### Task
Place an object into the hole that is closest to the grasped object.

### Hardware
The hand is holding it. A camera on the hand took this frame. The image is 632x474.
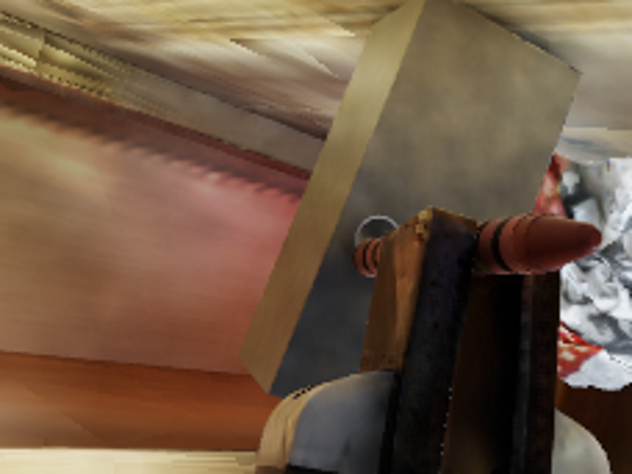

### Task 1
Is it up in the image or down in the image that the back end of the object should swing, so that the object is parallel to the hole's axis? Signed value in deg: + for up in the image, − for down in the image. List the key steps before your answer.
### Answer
Leading end at [369, 258]
50 mm back along its center line: [466, 249]
If it were straight, that would be at [464, 280]
The difference has a component of 30.1 px up in the image
At about 6.44 px/mm, that's 30.1 / 6.44 = 4.7 mm
Its back end leans asin(4.7 / 50) = 5° that way, so its leading end points down in the image
Final answer: -5

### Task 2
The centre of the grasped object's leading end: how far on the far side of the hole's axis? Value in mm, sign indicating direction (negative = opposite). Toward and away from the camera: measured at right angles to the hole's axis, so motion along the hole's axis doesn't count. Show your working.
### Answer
Leading end at [369, 258], hole at [378, 239]
Gap along the axis ≈ 1.2 mm
Pushed straight in, it lands at [367, 258]
Its miss has a component of 7.3 px closer to the camera
Scale that way ≈ 4.47 px/mm
Offset = 7.3 / 4.47 = 1.6 mm
Final answer: -1.6

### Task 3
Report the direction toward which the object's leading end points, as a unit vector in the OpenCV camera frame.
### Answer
[-0.42, 0.08, 0.90]

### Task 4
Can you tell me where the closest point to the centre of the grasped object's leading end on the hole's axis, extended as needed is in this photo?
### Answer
[380, 240]
